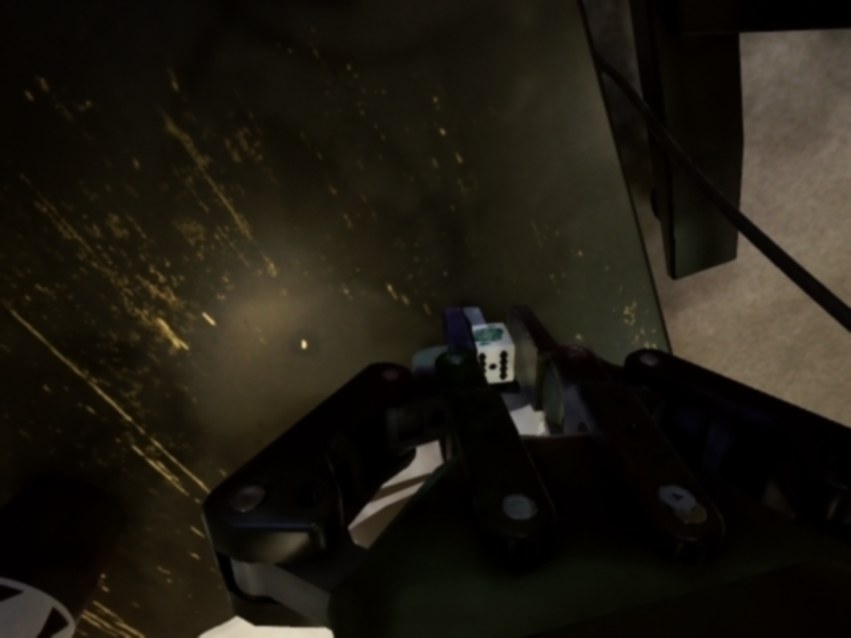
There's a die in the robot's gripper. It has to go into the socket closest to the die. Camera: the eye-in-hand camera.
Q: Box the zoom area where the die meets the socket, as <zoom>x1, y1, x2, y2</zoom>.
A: <zoom>420, 310, 560, 450</zoom>
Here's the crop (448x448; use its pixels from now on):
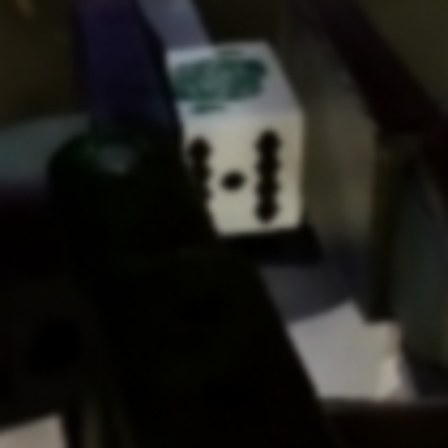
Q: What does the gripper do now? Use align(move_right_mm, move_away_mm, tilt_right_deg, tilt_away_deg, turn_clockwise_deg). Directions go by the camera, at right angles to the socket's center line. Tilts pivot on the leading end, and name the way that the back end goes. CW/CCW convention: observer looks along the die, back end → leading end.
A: align(0.3, -0.1, 1, 1, 4)
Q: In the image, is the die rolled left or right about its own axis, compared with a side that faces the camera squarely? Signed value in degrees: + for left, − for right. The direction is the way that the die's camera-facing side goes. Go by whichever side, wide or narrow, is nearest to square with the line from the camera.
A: -14
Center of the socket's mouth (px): [218, 212]
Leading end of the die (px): [216, 195]
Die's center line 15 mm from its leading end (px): [219, 87]
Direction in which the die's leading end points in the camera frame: [0.05, 0.86, 0.51]
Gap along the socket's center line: 2 mm
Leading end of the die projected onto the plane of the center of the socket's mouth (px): [215, 211]
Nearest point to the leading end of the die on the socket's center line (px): [219, 196]
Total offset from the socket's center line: 0 mm
